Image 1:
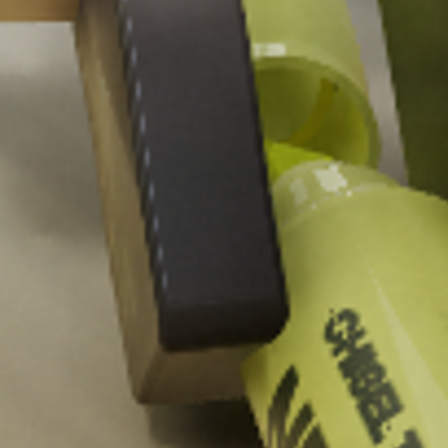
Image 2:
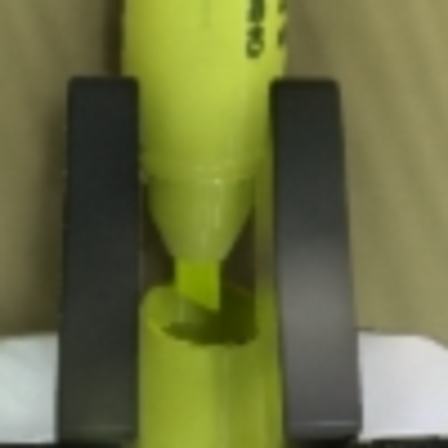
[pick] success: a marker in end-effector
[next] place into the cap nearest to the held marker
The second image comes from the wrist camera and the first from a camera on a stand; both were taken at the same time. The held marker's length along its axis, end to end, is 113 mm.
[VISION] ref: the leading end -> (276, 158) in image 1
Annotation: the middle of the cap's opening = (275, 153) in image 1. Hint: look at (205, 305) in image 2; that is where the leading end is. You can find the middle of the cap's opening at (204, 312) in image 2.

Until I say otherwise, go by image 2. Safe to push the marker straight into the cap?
Not yet. Tilt the marker's rear end 4° right, pivoting on its leading end. Then push it straight in.
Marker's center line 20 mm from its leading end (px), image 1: (345, 297)
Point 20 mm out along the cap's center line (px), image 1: (324, 288)
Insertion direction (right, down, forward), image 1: [-0.11, -0.31, 0.94]
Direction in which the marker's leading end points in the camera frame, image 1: [-0.17, -0.32, 0.93]
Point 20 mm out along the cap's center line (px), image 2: (219, 160)
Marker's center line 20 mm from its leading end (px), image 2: (209, 151)
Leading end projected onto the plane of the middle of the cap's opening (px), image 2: (204, 312)
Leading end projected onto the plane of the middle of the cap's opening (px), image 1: (274, 152)
